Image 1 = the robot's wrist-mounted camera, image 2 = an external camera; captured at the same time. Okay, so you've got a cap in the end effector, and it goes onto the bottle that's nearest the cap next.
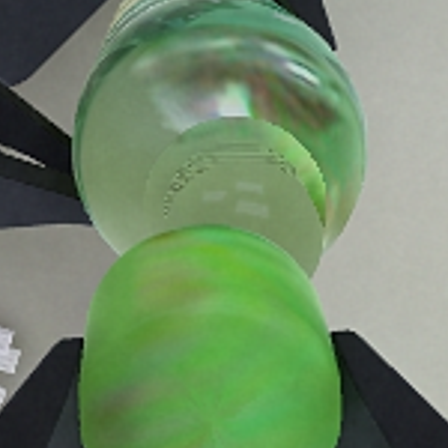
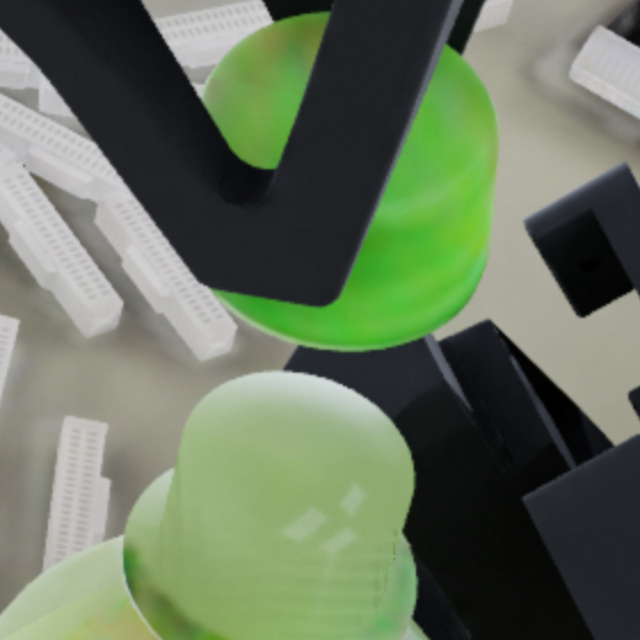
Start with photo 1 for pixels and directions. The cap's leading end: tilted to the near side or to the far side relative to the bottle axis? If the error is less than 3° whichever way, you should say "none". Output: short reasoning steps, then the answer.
If it were straight, the cap would be seen about 24° from end-on
It's seen about 30° from end-on
Its back end leans 30 - 24 = 6° to the far side, so its leading end points to the near side
Final answer: Near side
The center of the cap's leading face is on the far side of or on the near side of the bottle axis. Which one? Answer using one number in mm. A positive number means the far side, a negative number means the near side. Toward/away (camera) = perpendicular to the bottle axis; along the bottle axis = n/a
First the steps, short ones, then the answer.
Photo 1: leading end at [204, 329], bottle at [243, 241]
Photo 2: leading end at [337, 245], bottle at [298, 461]
Let g be the gap along the axis, d the offset away from photo 1's camera, and s the offset to the right in photo 1
s ≈ -7.1 mm
In photo 1 it looks 9.7 mm out along the axis: 0.33 g + 0.94 d + 0.07 s = 9.7
In photo 2 it looks 21.7 mm out along the axis: 0.67 g + 0.01 d - 0.74 s = 21.7
Solving: g = 24.5 mm, d = 2.2 mm
Final answer: +2.2
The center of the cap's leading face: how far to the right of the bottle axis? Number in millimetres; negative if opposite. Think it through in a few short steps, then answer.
Leading end at [204, 329], bottle at [243, 241]
Gap along the axis ≈ 24.4 mm
Pushed straight on, it lands at [199, 263]
Its miss has a component of 47.2 px left
Scale that way ≈ 6.6 px/mm
Offset = 47.2 / 6.6 = 7.2 mm
Final answer: -7.2
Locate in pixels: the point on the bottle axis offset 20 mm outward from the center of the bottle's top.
[254, 290]
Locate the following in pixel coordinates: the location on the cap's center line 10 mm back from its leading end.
[207, 373]
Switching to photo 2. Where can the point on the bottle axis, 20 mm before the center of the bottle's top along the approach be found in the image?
[336, 331]
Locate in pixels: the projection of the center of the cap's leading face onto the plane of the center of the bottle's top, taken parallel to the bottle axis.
[290, 405]
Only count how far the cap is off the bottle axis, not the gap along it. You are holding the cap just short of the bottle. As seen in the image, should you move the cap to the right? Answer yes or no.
Yes
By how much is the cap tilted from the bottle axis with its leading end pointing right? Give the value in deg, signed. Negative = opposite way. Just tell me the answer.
+6
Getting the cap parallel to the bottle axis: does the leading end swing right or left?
Left
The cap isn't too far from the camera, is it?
Yes, it is.
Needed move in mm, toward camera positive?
7.2 mm
